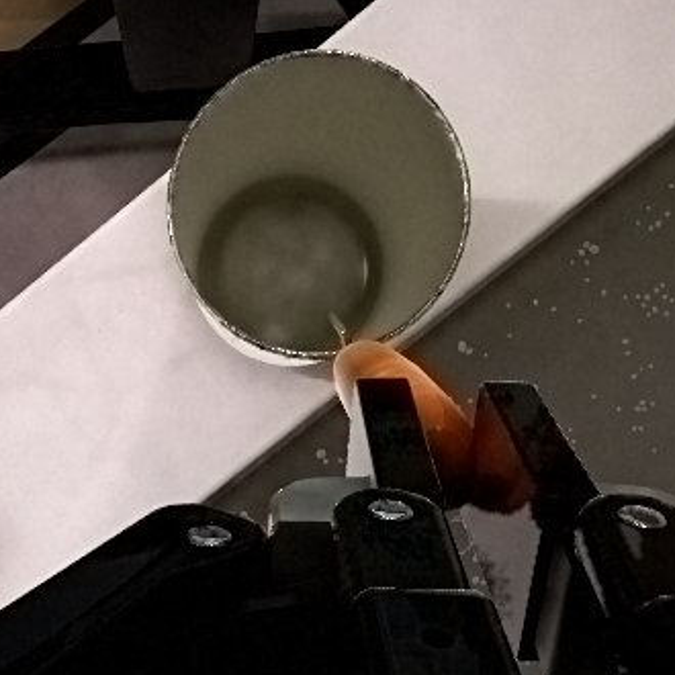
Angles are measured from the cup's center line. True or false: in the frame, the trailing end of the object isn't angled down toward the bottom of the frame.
False

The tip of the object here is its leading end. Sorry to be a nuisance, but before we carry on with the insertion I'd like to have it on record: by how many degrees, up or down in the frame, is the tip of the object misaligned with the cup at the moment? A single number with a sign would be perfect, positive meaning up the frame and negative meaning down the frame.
+14°

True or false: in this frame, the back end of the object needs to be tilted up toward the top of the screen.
True

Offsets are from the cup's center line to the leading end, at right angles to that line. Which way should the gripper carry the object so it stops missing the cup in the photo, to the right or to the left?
It should carry it to the left.

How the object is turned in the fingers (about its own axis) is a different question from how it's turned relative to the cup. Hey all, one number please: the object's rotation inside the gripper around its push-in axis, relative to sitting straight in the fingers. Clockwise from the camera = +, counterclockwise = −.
-28°

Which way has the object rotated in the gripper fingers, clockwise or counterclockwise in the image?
Counterclockwise

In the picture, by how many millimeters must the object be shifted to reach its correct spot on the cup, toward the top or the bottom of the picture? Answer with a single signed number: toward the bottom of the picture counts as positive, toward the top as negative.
-30.2 mm
